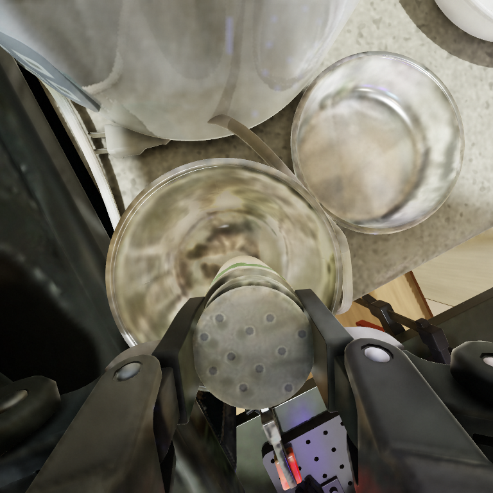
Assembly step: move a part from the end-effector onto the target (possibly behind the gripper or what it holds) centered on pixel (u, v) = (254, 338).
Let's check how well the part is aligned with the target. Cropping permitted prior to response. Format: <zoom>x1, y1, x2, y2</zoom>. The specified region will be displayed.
<zoom>120, 230, 340, 450</zoom>
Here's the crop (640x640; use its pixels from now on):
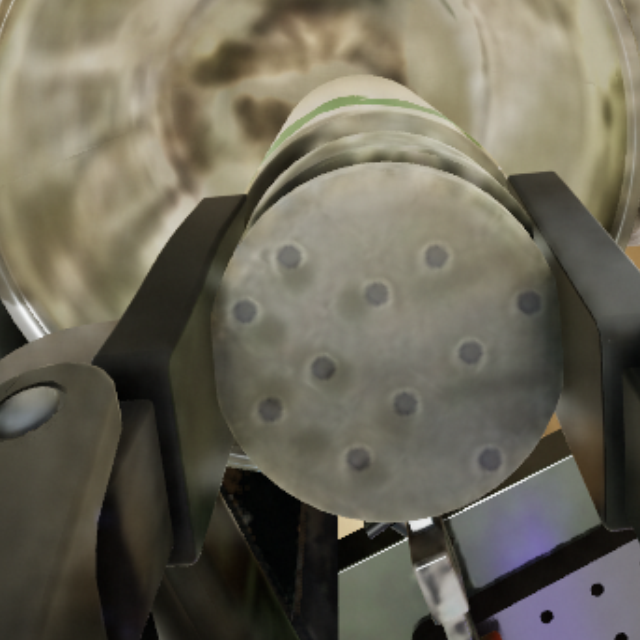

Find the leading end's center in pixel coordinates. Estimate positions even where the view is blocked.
(386, 327)

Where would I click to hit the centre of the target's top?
(392, 316)

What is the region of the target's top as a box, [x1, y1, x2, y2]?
[220, 148, 558, 481]

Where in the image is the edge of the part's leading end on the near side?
(356, 161)

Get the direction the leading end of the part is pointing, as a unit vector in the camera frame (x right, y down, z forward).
[0.00, -0.03, 1.00]

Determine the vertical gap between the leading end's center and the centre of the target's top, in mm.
2.7 mm

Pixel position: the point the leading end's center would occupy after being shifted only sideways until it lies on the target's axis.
(394, 327)

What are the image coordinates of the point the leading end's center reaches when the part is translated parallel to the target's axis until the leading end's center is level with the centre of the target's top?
(384, 315)

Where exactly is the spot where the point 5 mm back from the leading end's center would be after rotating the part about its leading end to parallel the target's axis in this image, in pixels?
(390, 350)

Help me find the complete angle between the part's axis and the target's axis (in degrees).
3°
